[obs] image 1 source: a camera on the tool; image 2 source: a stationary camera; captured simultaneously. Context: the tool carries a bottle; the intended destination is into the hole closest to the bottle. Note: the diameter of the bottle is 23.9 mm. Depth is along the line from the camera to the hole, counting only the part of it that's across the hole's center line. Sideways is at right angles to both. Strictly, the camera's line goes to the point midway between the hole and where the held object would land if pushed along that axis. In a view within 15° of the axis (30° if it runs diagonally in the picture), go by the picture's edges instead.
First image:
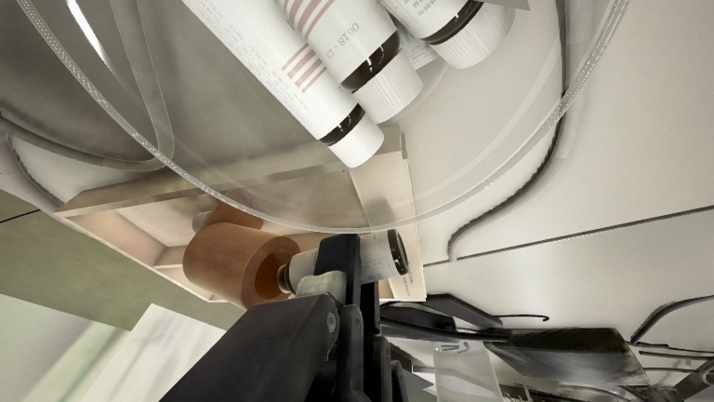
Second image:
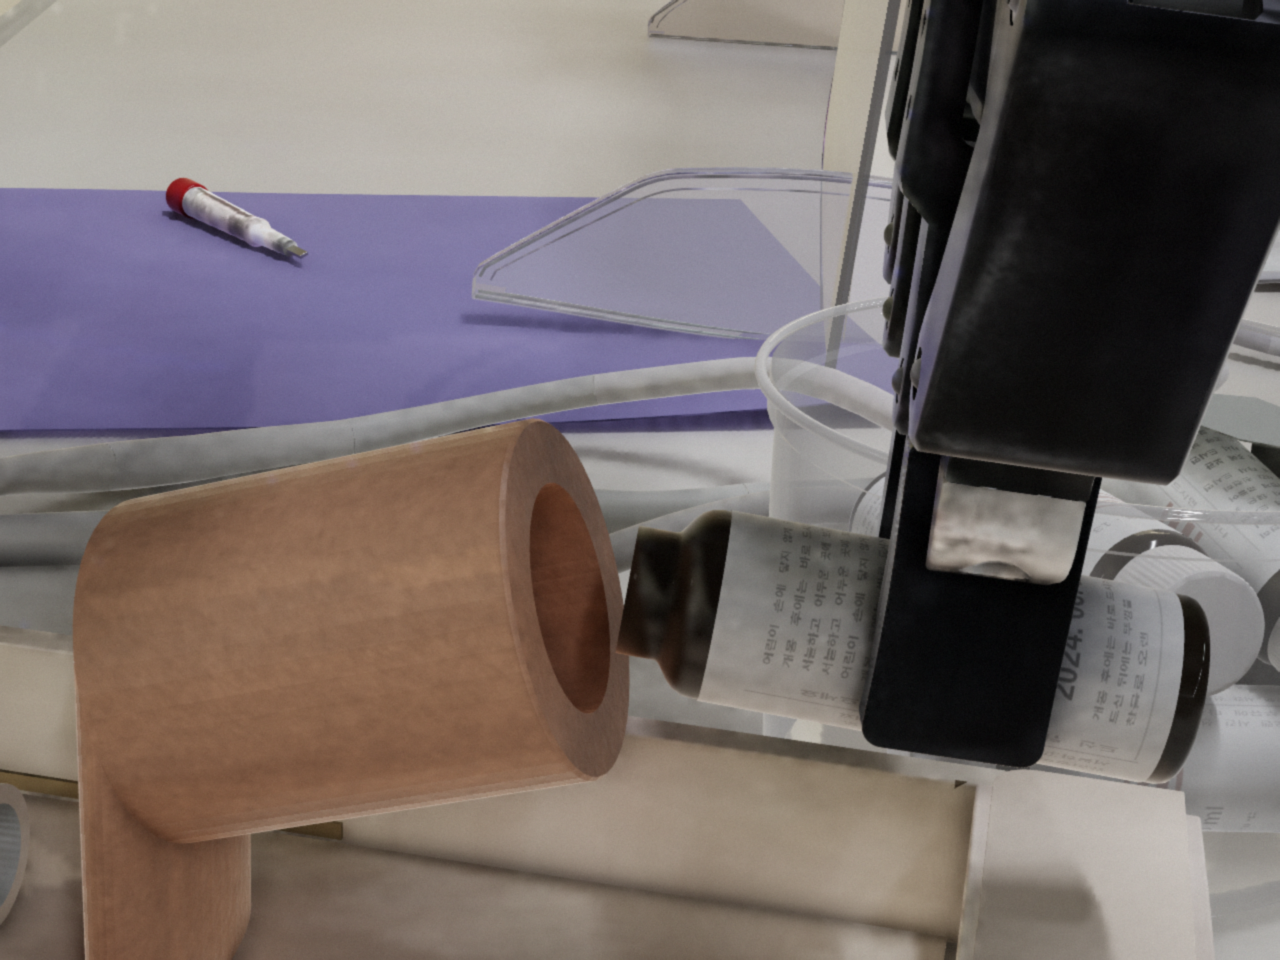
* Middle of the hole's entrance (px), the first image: x=276, y=274
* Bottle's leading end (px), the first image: x=286, y=278
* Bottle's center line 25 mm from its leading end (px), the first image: x=323, y=269
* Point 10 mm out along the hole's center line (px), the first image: x=288, y=278
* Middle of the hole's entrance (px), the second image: x=571, y=597
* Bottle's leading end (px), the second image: x=627, y=589
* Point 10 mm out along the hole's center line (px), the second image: x=647, y=584
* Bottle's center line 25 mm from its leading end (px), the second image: x=826, y=625
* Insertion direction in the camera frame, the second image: [-0.95, 0.18, 0.26]
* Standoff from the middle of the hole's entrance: 8 mm
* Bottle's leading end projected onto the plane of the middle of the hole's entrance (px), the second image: x=569, y=599
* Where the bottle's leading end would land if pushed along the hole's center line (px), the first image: x=276, y=275
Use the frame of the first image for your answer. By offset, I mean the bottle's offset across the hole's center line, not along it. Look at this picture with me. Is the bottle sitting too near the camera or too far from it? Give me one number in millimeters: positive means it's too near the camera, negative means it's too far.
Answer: -1 mm
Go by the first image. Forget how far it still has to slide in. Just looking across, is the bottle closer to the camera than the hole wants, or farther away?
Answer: farther away
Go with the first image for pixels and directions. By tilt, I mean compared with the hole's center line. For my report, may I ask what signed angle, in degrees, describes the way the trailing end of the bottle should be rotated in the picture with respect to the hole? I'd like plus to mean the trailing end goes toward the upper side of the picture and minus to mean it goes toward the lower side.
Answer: -26°
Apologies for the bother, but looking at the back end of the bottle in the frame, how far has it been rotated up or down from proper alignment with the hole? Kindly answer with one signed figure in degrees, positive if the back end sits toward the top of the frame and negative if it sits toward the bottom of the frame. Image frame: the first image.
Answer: +26°
